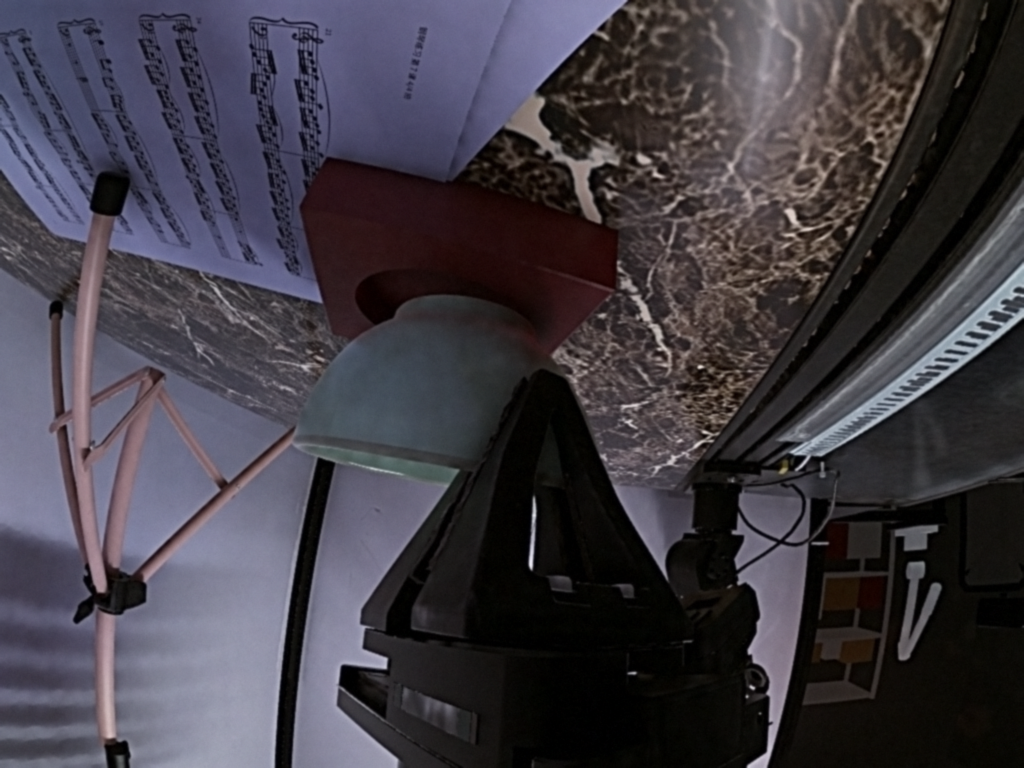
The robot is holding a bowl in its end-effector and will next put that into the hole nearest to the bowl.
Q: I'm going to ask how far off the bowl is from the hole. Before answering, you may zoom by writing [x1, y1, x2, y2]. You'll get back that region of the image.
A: [270, 190, 650, 570]
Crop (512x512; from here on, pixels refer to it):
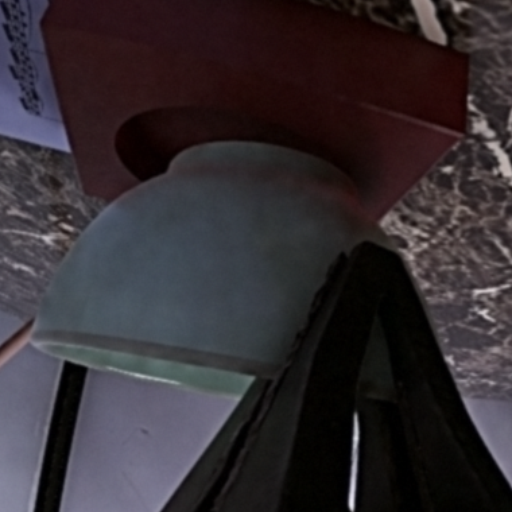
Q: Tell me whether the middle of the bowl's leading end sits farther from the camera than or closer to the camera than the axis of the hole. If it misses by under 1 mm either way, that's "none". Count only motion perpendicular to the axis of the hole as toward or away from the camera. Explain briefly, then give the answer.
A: Leading end at [263, 183], hole at [230, 173]
Gap along the axis ≈ 3.2 mm
Pushed straight in, it lands at [265, 174]
Its miss has a component of 7.1 px closer to the camera
Scale that way ≈ 1.42 px/mm
Offset = 7.1 / 1.42 = 5.0 mm
Answer: Closer
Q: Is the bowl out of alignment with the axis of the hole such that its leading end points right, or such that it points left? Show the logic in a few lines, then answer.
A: Leading end at [263, 183]
50 mm back along its center line: [237, 346]
If it were straight, that would be at [228, 343]
The difference has a component of 9.8 px right
At about 3.56 px/mm, that's 9.8 / 3.56 = 2.8 mm
Its rear end leans asin(2.8 / 50) = 3° that way, so its leading end points left
Answer: Left
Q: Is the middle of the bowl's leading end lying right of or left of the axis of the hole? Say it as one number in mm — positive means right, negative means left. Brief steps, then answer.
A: Leading end at [263, 183], hole at [230, 173]
Gap along the axis ≈ 3.2 mm
Pushed straight in, it lands at [265, 174]
Its miss has a component of 34.0 px right
Scale that way ≈ 3.22 px/mm
Offset = 34.0 / 3.22 = 10.6 mm
Answer: +10.6
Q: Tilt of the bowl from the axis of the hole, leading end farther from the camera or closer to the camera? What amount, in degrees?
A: 3° closer
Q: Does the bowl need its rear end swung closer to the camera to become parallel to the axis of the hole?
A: Yes
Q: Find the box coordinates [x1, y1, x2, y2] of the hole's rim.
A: [114, 105, 350, 223]
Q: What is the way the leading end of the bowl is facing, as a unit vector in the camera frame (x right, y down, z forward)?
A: [0.12, -0.95, 0.28]
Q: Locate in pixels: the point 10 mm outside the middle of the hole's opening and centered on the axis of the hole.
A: [223, 202]
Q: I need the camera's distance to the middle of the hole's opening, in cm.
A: 18.8 cm
